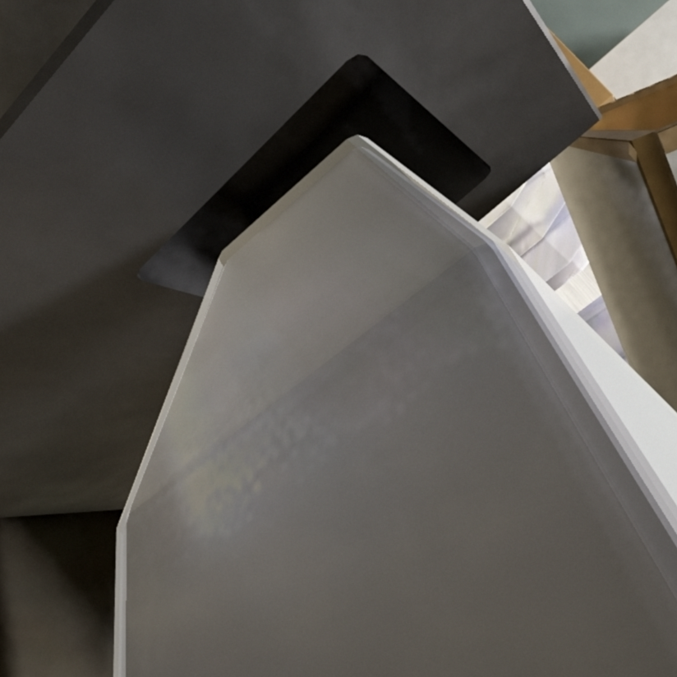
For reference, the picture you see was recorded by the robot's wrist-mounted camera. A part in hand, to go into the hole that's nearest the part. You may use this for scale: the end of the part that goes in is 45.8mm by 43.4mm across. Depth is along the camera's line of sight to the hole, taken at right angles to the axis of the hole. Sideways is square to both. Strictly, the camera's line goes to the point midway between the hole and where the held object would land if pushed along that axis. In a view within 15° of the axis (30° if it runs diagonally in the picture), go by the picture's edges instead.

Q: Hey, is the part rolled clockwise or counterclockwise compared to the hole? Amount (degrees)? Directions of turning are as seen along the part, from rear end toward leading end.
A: 1° clockwise
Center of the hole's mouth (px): (331, 218)
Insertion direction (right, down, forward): [-0.44, -0.74, 0.51]
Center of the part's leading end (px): (349, 251)
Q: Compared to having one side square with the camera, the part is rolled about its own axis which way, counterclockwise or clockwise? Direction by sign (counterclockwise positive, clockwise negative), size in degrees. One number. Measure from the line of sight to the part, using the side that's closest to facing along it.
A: +25
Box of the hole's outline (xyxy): [131, 48, 494, 326]
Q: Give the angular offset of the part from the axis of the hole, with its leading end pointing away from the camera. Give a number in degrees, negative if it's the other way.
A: +21
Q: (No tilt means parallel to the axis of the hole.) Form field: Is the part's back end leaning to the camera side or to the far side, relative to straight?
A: The back end leans 21° to the camera side.
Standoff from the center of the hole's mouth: 0.62 cm
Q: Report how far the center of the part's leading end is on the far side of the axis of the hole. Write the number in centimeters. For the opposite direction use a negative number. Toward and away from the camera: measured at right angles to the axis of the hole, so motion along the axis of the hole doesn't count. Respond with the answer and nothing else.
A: +0.09
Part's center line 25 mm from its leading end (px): (393, 369)
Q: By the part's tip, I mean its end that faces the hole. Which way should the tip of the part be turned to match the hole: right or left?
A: Left
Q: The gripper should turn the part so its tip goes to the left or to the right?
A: So the tip goes to the left.
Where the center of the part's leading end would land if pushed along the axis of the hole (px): (331, 222)
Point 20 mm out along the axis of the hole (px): (394, 318)
